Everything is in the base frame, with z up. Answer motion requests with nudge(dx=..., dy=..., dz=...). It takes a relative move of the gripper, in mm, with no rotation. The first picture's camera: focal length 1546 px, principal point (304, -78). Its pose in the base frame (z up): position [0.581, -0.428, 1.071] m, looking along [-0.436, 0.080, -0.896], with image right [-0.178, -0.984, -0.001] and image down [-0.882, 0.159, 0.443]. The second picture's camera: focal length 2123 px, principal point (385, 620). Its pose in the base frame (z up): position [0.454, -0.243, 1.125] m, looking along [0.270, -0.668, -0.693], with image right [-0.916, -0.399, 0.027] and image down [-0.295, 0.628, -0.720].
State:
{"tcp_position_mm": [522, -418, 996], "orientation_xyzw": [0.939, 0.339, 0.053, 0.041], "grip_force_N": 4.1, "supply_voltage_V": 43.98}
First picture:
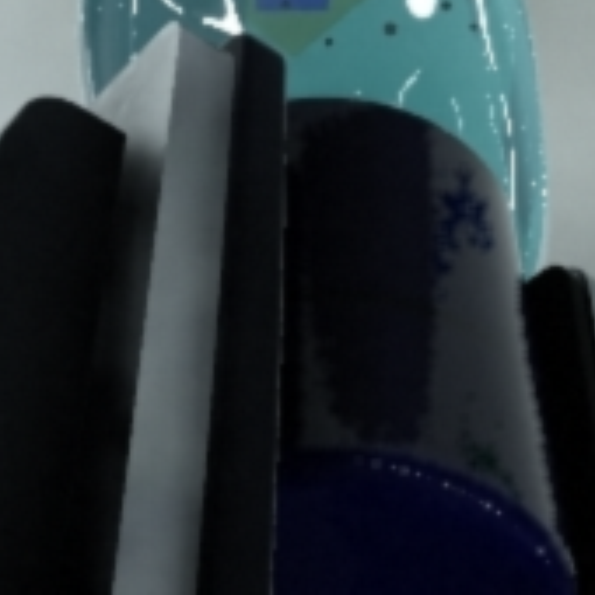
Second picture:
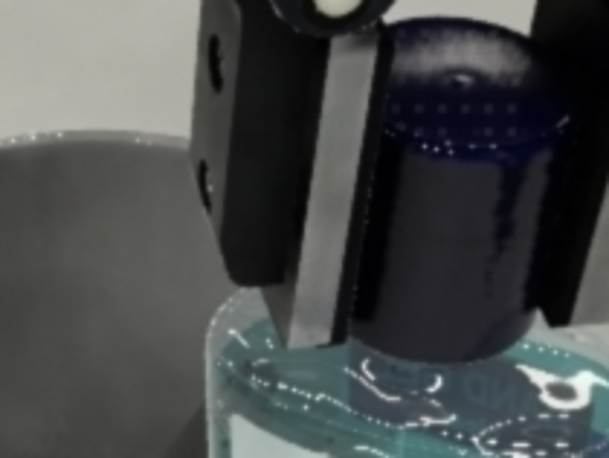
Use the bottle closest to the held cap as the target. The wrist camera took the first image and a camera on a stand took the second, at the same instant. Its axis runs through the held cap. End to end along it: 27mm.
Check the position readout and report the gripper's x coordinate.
522
